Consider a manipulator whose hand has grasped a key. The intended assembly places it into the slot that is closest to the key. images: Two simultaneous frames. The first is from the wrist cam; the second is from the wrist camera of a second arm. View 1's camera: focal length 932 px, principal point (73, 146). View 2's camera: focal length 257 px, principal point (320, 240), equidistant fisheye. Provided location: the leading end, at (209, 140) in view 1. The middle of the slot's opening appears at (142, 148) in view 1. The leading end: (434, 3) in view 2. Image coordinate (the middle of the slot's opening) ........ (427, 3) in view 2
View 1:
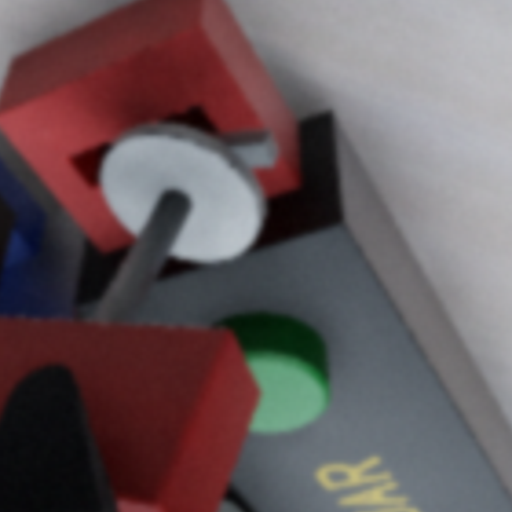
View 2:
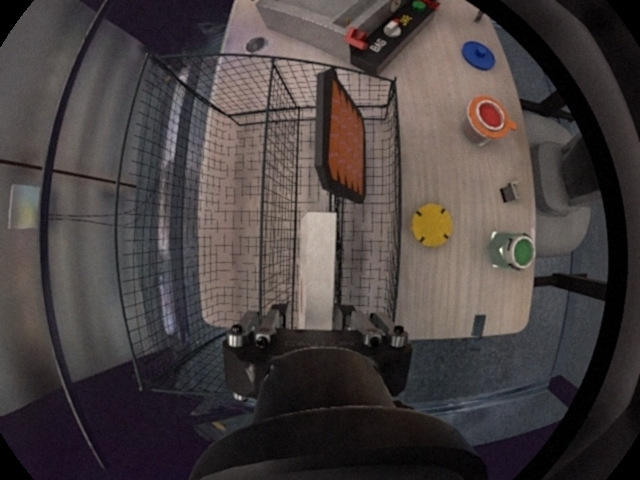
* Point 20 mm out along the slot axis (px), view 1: (131, 228)
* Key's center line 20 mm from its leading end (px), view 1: (164, 223)
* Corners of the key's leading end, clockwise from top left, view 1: (143, 134), (272, 123), (281, 146), (153, 155)
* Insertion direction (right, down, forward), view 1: [0.15, -0.64, 0.75]
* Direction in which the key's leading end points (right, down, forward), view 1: [0.43, -0.62, 0.65]
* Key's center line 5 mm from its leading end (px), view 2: (434, 1)
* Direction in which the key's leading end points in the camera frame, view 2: [0.29, 0.25, 0.92]
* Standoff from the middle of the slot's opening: 8.3 mm
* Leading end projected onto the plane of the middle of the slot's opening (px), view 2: (434, 5)
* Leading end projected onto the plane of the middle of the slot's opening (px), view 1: (211, 109)
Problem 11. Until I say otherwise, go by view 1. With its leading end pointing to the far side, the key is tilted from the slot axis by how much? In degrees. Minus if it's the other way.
-3
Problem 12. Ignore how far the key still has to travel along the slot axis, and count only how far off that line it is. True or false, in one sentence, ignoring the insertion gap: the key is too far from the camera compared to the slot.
False, it is not too far from the camera.
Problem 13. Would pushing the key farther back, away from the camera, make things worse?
No
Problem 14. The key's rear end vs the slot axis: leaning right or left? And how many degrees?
17° left
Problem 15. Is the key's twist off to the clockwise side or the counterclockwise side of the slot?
clockwise
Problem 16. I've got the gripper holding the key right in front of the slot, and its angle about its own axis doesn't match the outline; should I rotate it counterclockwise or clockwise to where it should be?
Rotate it 7° counterclockwise.
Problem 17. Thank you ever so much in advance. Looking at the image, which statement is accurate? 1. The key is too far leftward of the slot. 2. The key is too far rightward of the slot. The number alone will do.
2
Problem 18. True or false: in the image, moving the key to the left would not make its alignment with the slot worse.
True
